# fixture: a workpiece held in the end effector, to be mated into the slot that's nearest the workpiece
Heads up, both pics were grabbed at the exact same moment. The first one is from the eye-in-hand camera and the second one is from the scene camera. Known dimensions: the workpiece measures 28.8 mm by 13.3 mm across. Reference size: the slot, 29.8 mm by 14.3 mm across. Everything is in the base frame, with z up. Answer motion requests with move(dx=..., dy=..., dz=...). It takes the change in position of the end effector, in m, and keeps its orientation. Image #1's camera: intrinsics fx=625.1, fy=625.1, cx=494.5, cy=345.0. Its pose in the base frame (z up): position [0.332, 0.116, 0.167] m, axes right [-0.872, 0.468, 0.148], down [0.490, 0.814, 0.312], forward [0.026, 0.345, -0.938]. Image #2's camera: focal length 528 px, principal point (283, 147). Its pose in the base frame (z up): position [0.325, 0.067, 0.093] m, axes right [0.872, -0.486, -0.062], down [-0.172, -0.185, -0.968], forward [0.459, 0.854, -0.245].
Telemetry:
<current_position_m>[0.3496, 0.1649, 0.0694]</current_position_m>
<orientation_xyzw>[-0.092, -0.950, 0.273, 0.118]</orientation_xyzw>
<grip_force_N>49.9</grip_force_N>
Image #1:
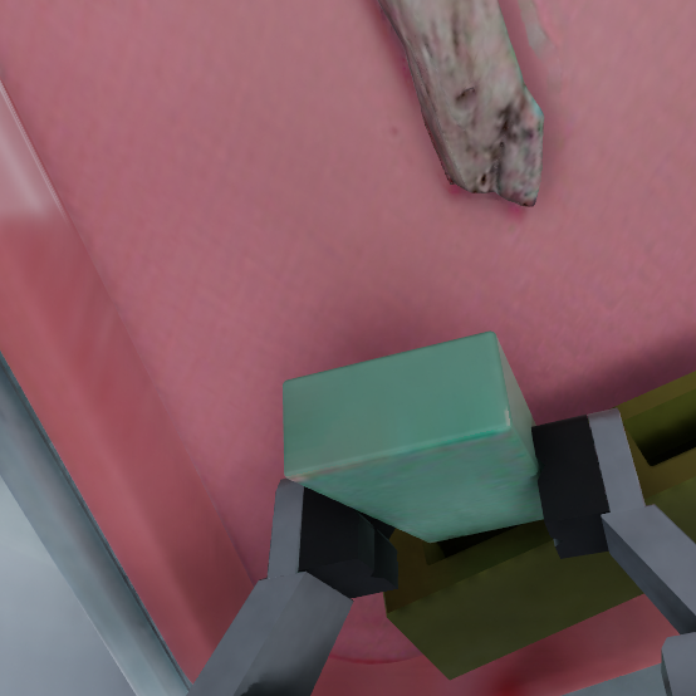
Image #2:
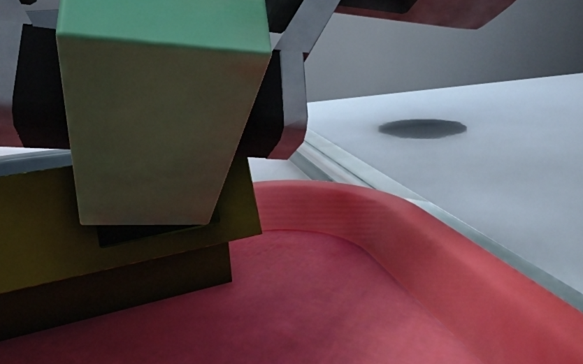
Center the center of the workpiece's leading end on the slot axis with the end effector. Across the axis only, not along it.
move(dx=0.0029, dy=-0.0010, dz=-0.0020)
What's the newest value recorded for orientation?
[-0.092, -0.950, 0.273, 0.118]
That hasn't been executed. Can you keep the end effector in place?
move(dx=0.0000, dy=0.0000, dz=0.0000)
